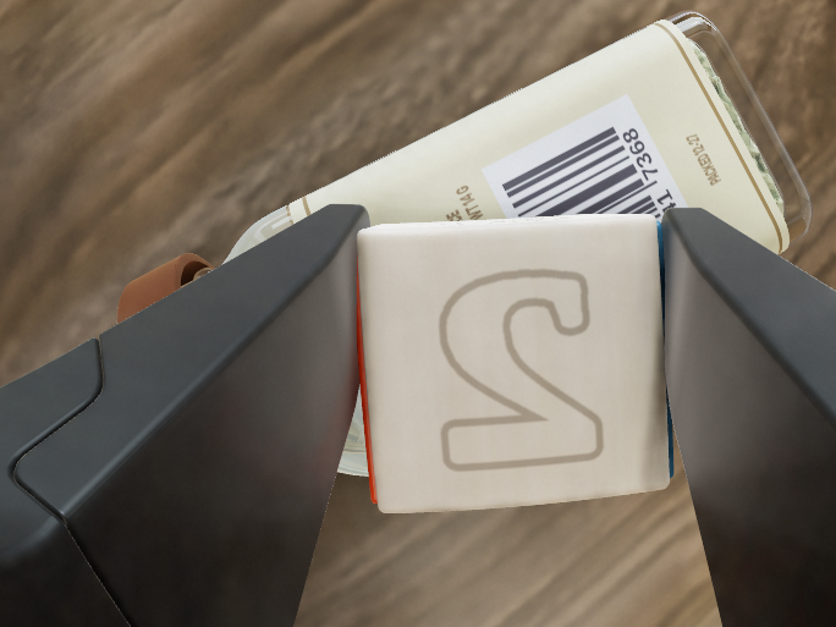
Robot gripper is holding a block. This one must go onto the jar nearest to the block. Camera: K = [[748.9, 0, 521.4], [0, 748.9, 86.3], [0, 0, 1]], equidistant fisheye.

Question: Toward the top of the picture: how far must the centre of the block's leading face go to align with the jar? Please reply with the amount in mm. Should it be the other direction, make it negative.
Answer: 10
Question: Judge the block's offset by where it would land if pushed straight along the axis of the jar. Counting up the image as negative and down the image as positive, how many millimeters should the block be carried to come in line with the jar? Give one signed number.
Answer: -10 mm
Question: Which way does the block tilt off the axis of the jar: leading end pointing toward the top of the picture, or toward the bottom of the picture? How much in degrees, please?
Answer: up, 3°
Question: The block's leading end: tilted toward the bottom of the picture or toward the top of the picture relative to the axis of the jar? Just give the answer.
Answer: up
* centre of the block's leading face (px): [493, 326]
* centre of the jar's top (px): [500, 254]
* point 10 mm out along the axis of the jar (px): [506, 255]
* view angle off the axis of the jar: 4°
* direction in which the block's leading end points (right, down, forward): [-0.10, 0.17, 0.98]
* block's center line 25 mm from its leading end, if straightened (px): [509, 349]
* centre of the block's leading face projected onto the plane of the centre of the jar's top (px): [492, 325]
